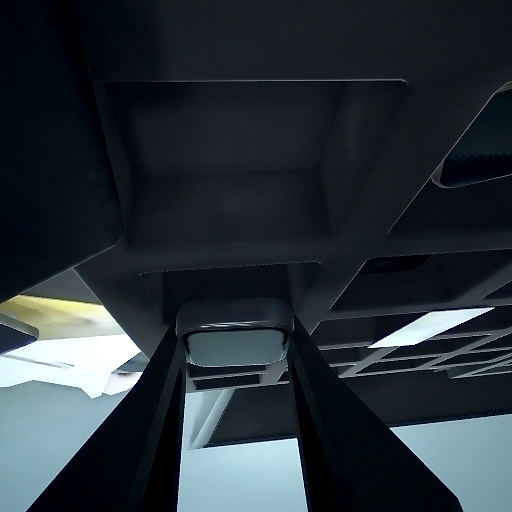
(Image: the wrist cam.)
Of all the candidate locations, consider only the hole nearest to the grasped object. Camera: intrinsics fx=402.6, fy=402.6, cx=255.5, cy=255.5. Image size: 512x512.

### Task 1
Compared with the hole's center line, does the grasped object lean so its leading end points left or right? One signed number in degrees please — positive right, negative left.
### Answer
+3.0

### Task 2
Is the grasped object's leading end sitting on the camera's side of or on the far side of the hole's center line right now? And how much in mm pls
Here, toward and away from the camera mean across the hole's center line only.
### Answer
Camera's side, 13.7 mm

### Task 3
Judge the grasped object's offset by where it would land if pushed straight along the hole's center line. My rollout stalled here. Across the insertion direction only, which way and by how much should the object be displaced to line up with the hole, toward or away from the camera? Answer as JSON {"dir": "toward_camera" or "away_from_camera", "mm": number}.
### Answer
{"dir": "away_from_camera", "mm": 13.7}

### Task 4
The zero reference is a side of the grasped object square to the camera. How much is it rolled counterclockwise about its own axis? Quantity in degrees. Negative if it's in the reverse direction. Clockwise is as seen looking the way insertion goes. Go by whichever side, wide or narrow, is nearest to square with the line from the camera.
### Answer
+0.6

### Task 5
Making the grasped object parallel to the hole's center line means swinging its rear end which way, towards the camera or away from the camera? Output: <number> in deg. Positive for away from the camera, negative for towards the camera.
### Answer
+5.1

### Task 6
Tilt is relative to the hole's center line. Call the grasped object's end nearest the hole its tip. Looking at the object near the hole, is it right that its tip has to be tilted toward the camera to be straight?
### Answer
Yes

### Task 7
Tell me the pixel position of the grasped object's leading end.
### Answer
(235, 318)

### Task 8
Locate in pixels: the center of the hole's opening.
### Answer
(230, 298)

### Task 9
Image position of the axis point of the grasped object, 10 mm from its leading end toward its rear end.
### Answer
(236, 346)

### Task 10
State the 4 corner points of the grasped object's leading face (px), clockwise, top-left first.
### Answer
(180, 296), (287, 292), (278, 335), (194, 339)

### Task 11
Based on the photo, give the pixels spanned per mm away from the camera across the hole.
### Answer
0.8

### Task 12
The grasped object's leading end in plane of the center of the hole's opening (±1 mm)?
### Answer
No

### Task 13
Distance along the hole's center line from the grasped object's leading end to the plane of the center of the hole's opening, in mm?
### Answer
12.4 mm

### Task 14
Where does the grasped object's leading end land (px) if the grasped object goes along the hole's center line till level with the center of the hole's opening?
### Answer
(232, 285)
